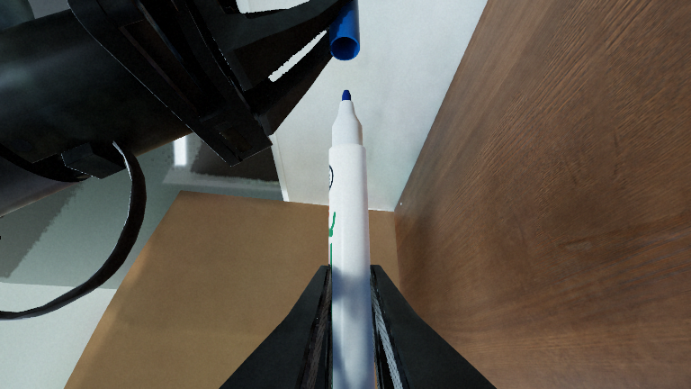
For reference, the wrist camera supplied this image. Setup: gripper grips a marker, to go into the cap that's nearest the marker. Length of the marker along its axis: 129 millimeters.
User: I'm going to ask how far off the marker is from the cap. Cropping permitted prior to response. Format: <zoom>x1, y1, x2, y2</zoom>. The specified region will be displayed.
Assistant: <zoom>220, 0, 450, 230</zoom>
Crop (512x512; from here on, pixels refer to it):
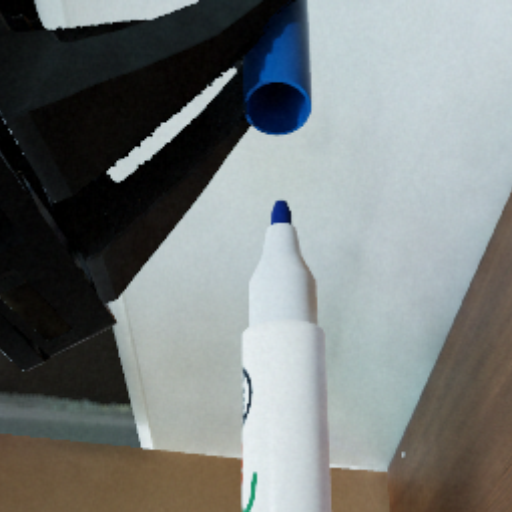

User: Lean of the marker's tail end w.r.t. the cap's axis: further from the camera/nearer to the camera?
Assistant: Further

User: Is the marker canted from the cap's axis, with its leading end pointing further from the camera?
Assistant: No

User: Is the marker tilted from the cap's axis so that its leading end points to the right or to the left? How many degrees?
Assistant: Left, 1 degree

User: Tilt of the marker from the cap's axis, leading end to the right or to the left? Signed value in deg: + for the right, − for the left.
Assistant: -1

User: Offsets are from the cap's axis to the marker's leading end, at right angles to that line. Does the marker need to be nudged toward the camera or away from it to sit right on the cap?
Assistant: Away from it

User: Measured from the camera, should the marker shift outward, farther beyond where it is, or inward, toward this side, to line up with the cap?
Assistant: Outward
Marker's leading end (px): [280, 200]
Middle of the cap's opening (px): [277, 108]
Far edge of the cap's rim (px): [277, 132]
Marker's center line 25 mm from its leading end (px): [283, 321]
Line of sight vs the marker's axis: 57 degrees
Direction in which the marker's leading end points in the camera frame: [-0.02, -0.98, 0.18]

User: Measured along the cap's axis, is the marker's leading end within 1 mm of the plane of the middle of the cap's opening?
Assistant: No
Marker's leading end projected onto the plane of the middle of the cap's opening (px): [280, 79]
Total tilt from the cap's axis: 6 degrees
